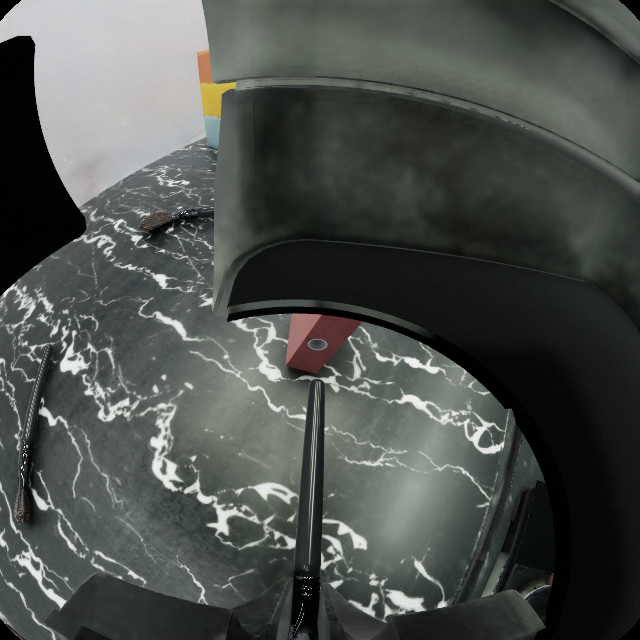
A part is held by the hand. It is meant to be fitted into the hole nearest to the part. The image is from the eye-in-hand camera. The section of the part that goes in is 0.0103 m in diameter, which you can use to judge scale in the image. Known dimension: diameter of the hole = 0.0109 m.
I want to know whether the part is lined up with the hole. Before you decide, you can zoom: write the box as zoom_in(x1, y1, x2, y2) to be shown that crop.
zoom_in(240, 270, 410, 440)
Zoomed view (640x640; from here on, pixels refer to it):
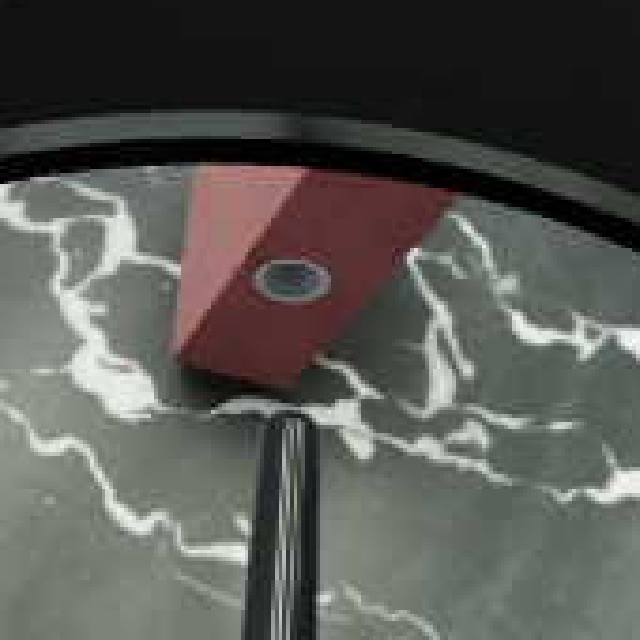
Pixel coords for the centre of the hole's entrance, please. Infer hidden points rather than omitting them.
(292, 281)
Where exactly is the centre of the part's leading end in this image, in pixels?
(291, 413)
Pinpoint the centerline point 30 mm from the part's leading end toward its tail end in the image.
(281, 600)
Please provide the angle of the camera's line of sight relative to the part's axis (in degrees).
62 degrees
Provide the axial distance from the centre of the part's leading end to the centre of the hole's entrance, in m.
0.0280 m
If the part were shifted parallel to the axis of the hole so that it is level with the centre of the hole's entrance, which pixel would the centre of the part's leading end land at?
(297, 264)
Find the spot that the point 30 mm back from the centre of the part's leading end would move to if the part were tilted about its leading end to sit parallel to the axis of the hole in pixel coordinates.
(283, 599)
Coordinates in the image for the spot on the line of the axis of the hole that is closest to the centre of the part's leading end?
(285, 428)
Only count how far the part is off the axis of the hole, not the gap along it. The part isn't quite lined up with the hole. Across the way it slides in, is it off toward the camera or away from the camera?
toward
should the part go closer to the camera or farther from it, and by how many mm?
farther from the camera, 5.0 mm
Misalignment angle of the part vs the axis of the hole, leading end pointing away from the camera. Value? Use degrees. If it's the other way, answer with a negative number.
0
